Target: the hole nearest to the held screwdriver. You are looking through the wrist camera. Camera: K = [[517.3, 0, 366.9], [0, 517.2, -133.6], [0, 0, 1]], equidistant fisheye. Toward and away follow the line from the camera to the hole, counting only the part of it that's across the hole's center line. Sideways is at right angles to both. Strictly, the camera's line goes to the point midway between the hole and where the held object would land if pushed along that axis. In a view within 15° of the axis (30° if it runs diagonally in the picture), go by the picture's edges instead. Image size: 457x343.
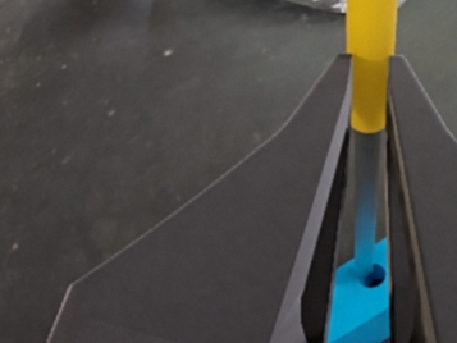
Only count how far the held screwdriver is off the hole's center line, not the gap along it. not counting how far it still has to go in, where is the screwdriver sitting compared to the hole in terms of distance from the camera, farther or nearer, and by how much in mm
farther, 3.5 mm

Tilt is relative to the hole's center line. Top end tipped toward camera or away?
toward

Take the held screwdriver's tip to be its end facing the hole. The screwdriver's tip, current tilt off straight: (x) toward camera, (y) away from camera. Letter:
y

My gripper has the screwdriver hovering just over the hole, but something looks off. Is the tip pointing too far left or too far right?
Too far left.

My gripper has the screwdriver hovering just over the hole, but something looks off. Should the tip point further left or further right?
Further right.
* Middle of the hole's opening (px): (371, 275)
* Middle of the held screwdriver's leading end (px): (363, 269)
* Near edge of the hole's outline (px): (378, 286)
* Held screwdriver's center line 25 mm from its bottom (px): (364, 242)
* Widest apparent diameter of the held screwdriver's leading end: 18 px
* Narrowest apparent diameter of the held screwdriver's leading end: 15 px
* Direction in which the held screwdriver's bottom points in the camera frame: [-0.02, 0.93, 0.38]
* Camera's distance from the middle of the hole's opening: 20.7 cm
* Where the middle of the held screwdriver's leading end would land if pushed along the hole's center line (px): (364, 270)
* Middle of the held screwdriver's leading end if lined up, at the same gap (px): (371, 274)
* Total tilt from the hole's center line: 14 degrees
